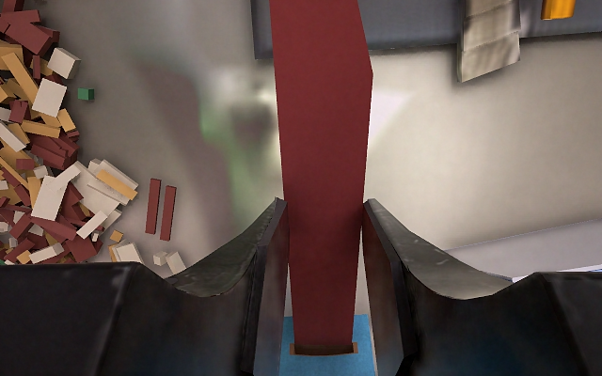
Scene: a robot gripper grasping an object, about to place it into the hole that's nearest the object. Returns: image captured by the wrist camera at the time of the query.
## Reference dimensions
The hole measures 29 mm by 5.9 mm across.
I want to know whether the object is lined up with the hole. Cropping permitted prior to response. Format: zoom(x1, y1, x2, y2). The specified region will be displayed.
zoom(190, 126, 440, 376)
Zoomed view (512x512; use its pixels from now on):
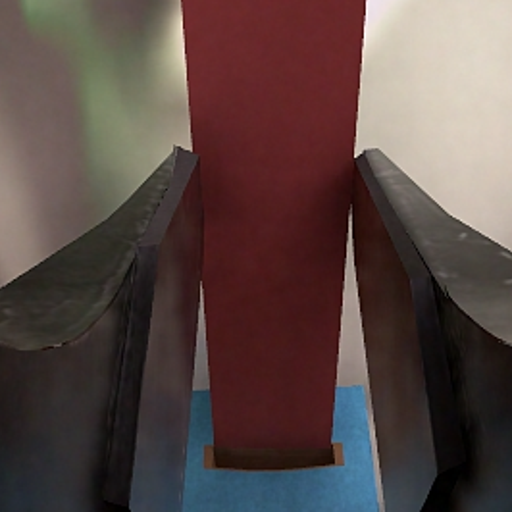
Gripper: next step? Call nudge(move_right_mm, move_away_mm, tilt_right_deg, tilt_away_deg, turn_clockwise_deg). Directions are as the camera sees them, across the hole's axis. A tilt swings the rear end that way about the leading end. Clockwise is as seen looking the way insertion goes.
nudge(0.0, -2.1, -1, -7, -1)
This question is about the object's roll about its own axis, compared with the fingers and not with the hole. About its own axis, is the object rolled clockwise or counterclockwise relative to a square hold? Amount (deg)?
0°
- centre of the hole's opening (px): (273, 457)
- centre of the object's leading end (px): (272, 440)
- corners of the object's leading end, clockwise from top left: (214, 432), (330, 433), (331, 449), (214, 448)
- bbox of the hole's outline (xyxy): [212, 444, 334, 469]
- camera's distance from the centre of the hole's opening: 21.2 cm
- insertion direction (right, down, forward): [0.06, 0.73, 0.68]
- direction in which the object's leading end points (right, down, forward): [0.04, 0.81, 0.59]
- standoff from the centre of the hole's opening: 0.0042 m
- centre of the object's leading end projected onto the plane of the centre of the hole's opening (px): (272, 449)
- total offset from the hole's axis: 0.0021 m
